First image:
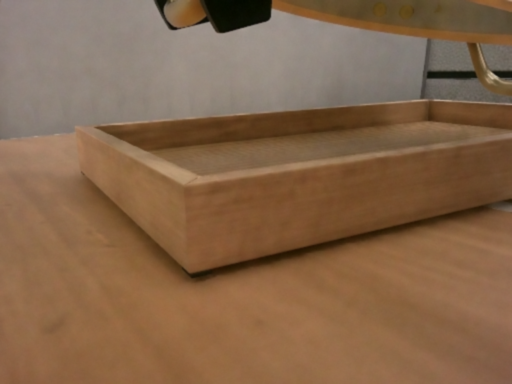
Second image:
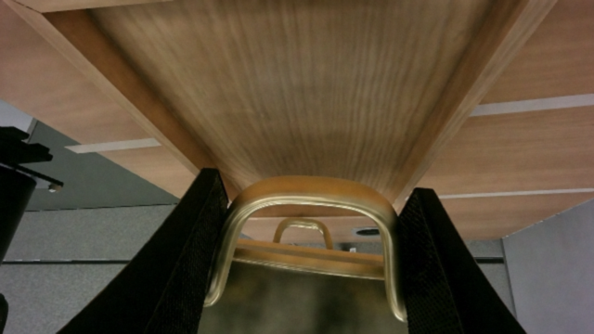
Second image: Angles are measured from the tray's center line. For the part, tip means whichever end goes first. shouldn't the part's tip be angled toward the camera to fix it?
no

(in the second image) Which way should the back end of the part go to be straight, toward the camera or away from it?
Toward the camera, by 10.7°.

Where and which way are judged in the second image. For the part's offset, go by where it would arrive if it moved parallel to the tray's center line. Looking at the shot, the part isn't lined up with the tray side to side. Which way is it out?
Right

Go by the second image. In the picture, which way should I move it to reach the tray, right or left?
left

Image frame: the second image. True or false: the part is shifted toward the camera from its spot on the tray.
False

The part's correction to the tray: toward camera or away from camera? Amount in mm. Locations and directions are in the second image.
Toward camera, 2 mm.

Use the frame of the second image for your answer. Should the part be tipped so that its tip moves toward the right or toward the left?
Its tip should move toward the left.
